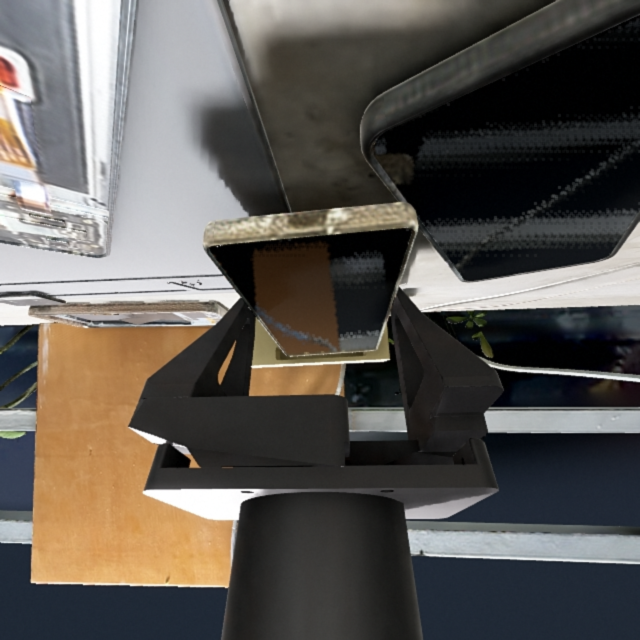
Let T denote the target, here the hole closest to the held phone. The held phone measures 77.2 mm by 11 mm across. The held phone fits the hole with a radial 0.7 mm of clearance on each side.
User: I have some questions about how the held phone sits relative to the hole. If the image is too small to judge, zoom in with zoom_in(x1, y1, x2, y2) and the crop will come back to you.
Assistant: zoom_in(220, 210, 460, 450)
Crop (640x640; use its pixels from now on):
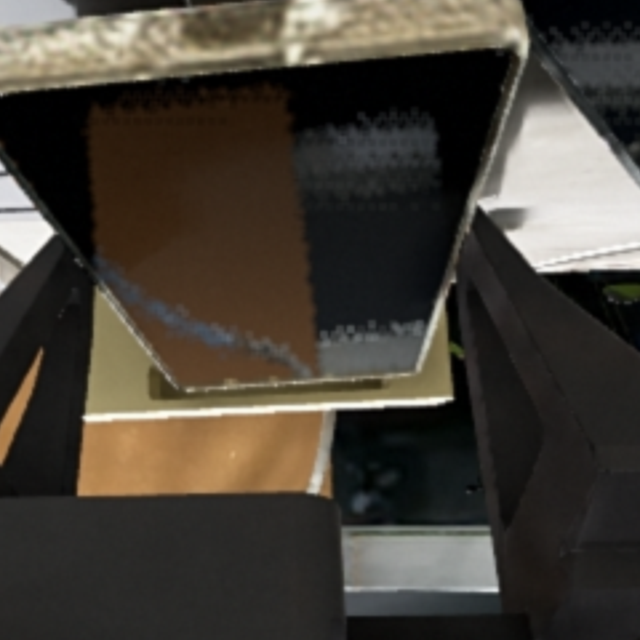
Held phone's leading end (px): [296, 368]
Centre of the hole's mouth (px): [268, 376]
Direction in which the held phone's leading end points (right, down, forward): [0.08, 0.34, 0.94]

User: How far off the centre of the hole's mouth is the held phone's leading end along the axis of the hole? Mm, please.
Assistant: Unclear from nearly end-on: roughly 0 to 13 mm. A side view would settle it.
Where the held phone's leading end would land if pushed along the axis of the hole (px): [296, 370]

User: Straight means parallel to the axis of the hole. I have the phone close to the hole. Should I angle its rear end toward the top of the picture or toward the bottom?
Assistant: Bottom

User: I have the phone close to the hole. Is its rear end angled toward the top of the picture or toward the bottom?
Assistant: Top

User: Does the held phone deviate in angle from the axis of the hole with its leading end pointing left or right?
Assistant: Right

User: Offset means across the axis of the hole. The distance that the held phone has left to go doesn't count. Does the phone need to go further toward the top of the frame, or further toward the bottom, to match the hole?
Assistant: Further toward the bottom

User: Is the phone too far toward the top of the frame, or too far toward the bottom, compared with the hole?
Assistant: Too far toward the top

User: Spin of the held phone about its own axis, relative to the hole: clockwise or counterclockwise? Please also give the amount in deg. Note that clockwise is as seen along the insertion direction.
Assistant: Counterclockwise, 1 degree

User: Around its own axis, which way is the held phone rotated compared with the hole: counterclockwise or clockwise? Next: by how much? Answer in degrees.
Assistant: Counterclockwise, 1 degree
